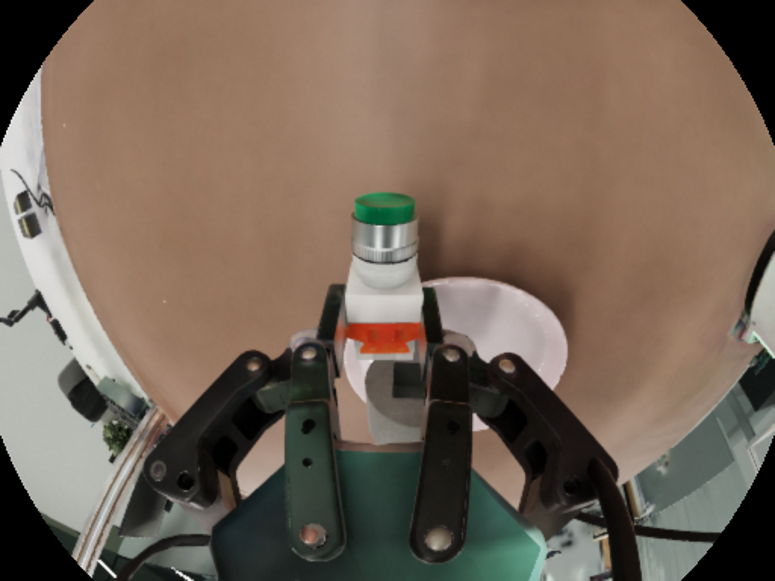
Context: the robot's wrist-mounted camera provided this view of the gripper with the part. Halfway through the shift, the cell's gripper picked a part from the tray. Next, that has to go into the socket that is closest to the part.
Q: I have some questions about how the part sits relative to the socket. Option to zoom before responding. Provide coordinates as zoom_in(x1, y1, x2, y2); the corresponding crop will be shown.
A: zoom_in(230, 170, 530, 470)
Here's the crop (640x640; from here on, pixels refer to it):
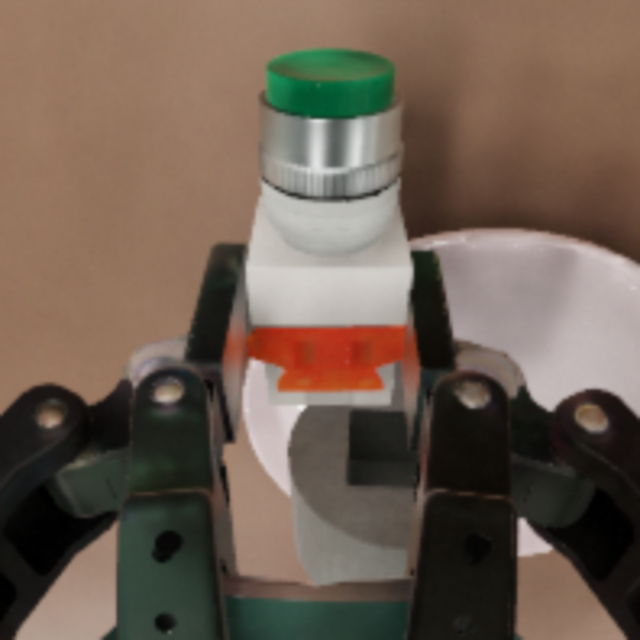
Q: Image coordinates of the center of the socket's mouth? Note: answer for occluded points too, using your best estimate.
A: (408, 447)
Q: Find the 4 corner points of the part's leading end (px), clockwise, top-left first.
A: (270, 376), (387, 375), (390, 404), (268, 405)
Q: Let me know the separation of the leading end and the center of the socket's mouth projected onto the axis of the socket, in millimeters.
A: 30.0
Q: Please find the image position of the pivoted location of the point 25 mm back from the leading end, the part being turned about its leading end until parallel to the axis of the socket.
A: (330, 313)
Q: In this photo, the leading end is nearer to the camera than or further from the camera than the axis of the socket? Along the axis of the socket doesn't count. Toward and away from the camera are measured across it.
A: nearer
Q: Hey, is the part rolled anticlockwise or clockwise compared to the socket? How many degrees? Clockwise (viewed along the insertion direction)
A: 5° anticlockwise
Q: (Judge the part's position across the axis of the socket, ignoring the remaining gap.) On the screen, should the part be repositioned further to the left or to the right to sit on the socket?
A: It should be repositioned further to the right.
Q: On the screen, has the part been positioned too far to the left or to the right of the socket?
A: It has been positioned too far to the left.
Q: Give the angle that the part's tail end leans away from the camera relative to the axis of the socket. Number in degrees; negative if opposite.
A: -1
